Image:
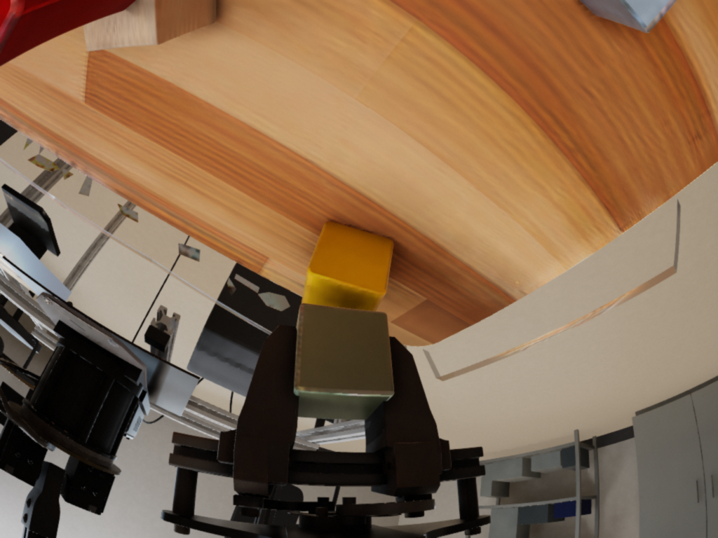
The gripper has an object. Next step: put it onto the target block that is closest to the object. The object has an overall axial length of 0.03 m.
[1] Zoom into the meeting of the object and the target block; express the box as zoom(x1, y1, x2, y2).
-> zoom(240, 200, 460, 420)
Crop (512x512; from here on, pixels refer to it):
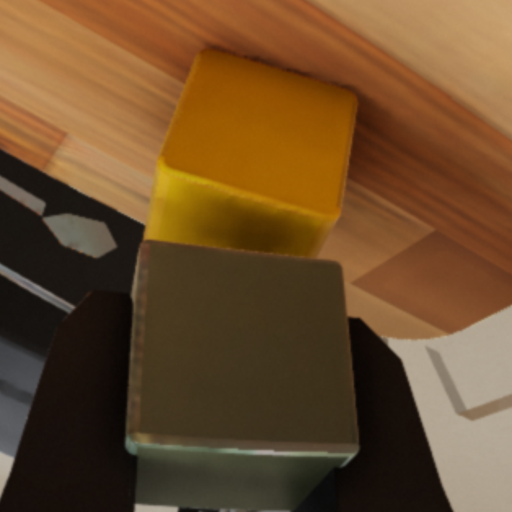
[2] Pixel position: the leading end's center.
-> (225, 297)
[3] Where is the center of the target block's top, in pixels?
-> (228, 247)
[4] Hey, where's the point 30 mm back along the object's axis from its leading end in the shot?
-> (227, 482)
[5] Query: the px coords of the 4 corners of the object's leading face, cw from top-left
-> (139, 234), (344, 255), (293, 346), (124, 332)
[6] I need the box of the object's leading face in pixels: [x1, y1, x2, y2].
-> [124, 234, 344, 346]
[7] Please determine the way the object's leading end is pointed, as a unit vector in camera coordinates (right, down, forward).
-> [-0.04, -0.76, 0.65]
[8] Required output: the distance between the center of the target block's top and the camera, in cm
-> 12.8 cm
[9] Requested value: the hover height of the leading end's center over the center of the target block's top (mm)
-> 9.7 mm
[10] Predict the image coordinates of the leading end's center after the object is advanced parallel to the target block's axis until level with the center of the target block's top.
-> (238, 247)
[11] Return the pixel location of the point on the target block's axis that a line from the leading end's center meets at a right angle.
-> (215, 297)
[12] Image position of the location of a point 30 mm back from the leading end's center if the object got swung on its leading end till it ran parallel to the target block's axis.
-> (180, 477)
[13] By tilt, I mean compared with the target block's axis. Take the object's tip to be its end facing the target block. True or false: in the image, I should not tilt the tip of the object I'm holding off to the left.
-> True
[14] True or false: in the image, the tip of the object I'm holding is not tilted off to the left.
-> False
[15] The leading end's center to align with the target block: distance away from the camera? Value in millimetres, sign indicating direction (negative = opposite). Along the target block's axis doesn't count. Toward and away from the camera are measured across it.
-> 0.8
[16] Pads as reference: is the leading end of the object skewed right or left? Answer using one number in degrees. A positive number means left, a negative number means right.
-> 1
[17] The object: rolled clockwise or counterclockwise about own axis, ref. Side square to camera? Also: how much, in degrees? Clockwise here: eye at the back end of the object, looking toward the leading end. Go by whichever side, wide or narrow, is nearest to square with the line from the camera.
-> clockwise, 10°
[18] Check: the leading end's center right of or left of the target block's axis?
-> right
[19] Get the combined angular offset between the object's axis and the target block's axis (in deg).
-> 12°
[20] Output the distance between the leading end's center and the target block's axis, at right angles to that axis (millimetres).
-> 1.7 mm
